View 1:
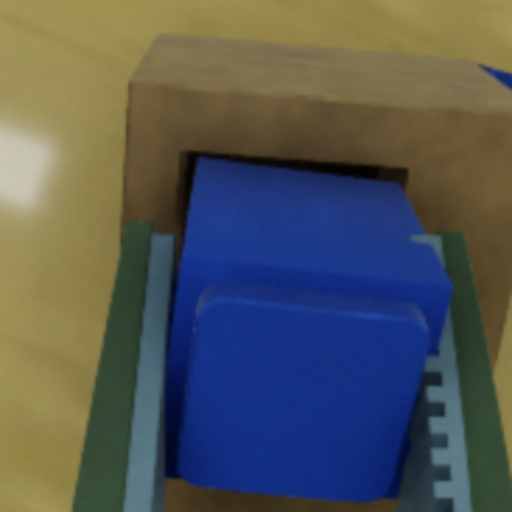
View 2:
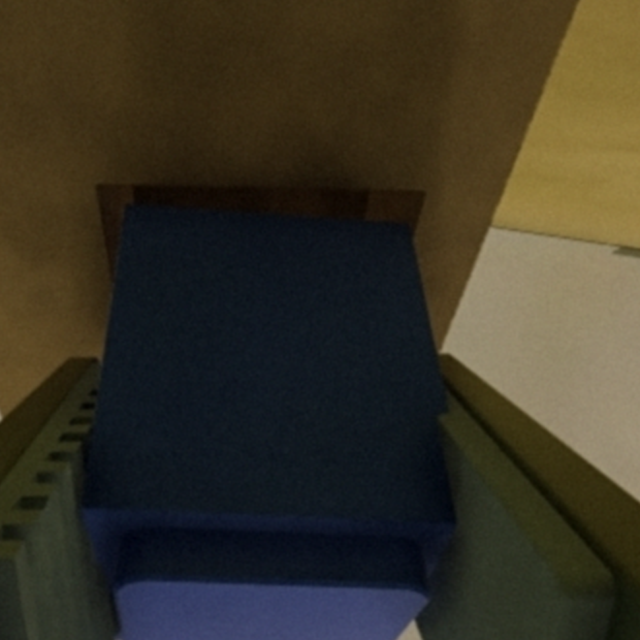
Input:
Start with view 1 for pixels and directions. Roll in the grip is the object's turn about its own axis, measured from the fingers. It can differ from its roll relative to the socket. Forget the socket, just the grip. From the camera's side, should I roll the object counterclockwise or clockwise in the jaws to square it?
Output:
counterclockwise

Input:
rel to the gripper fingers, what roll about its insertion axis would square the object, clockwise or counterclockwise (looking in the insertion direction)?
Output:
counterclockwise

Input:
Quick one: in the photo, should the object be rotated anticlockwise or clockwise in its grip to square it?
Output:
It should be rotated anticlockwise in its grip.

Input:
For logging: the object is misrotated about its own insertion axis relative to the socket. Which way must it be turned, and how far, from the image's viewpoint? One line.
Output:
counterclockwise 3.2 degrees

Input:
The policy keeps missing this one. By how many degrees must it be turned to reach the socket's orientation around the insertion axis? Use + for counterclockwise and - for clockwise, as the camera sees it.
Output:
3.2°

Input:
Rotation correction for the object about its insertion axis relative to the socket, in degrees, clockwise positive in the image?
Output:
-3.2
